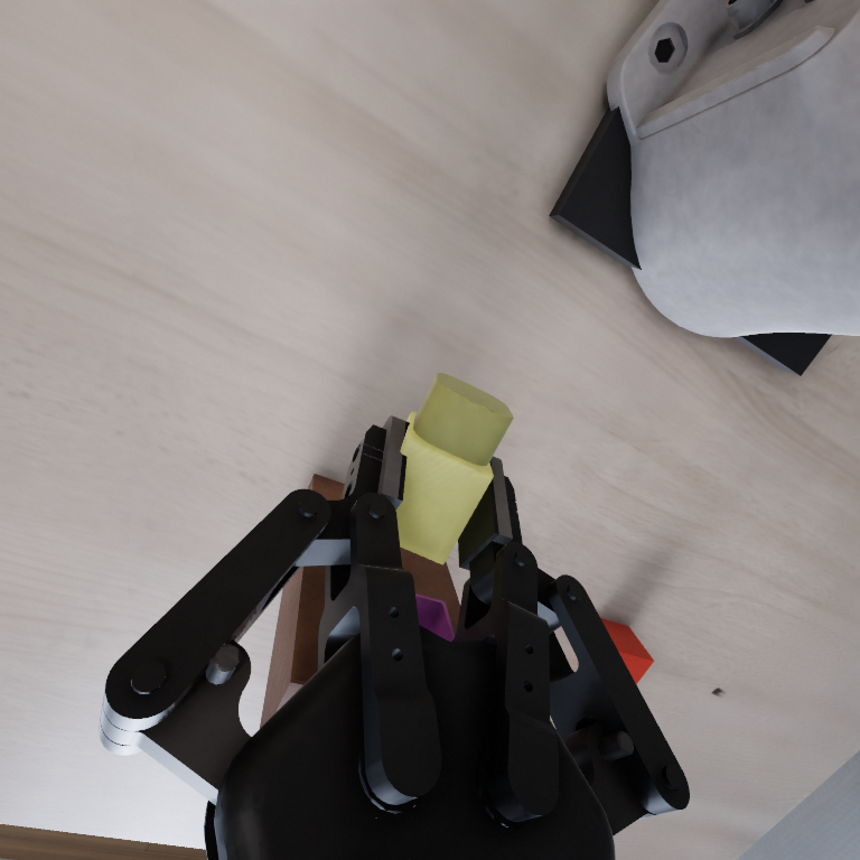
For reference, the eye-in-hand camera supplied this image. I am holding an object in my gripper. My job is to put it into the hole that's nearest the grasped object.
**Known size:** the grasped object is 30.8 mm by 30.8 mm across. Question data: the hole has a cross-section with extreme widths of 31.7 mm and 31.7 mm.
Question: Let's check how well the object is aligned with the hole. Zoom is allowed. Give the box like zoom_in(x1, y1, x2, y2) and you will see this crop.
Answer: zoom_in(200, 330, 620, 750)
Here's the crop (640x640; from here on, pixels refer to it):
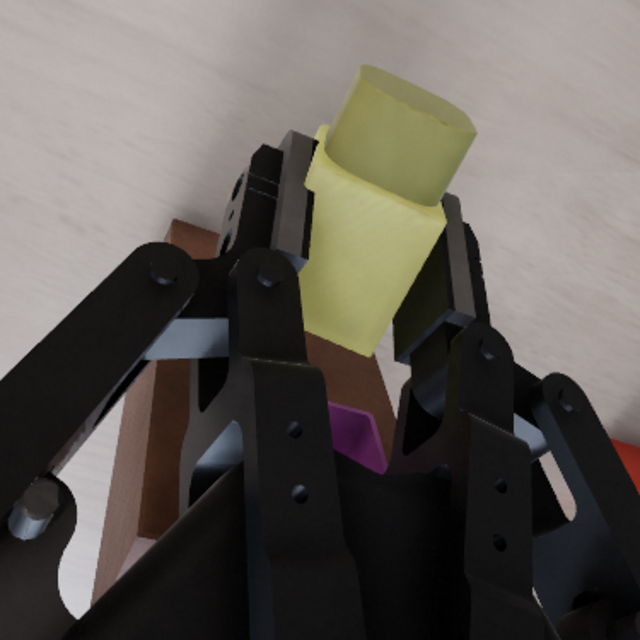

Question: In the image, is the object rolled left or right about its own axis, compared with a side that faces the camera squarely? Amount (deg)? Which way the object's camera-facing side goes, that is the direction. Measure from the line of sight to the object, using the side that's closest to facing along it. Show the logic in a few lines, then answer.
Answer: Across its leading end, its midline runs from (253, 272) to (369, 323)
Square to the camera, that would run from (256, 268) to (369, 328)
So it's rolled about 10° right
Answer: Right, 10°

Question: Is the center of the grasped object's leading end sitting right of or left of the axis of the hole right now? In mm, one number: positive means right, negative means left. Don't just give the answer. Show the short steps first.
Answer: Leading end at (312, 298), hole at (324, 445)
Gap along the axis ≈ 31.2 mm
Pushed straight in, it lands at (260, 398)
Its miss has a component of 79.4 px left
Scale that way ≈ 4.05 px/mm
Offset = 79.4 / 4.05 = 19.6 mm
Answer: -19.6

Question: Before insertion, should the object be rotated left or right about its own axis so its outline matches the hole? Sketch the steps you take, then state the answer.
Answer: Across its leading end, its midline runs from (253, 272) to (369, 323)
Matched to the hole, that would run from (253, 279) to (368, 316)
So it's rolled about 11° left
Answer: Right

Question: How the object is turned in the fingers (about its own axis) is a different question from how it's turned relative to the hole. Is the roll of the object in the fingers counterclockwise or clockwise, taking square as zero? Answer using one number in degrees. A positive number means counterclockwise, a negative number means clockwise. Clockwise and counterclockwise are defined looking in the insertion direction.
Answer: -10

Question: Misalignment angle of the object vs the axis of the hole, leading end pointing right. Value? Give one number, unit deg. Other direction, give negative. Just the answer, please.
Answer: 0

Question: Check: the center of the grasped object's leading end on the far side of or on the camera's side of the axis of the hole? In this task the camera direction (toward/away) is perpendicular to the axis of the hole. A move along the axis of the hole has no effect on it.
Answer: Far side

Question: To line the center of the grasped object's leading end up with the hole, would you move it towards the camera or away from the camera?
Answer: Towards

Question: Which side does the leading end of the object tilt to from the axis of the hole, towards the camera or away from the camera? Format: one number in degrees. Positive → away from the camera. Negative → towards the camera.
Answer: 0

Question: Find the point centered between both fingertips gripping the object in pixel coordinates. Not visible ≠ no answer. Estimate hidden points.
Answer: (357, 206)

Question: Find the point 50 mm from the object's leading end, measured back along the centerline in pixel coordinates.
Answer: (407, 117)

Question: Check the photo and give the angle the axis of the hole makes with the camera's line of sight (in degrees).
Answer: 55°

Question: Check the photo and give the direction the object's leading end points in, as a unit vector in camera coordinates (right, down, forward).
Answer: [-0.44, 0.86, 0.27]

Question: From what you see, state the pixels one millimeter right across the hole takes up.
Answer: 4.1

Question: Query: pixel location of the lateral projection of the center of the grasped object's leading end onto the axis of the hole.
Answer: (381, 344)

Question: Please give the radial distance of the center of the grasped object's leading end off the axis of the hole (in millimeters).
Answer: 19.8 mm
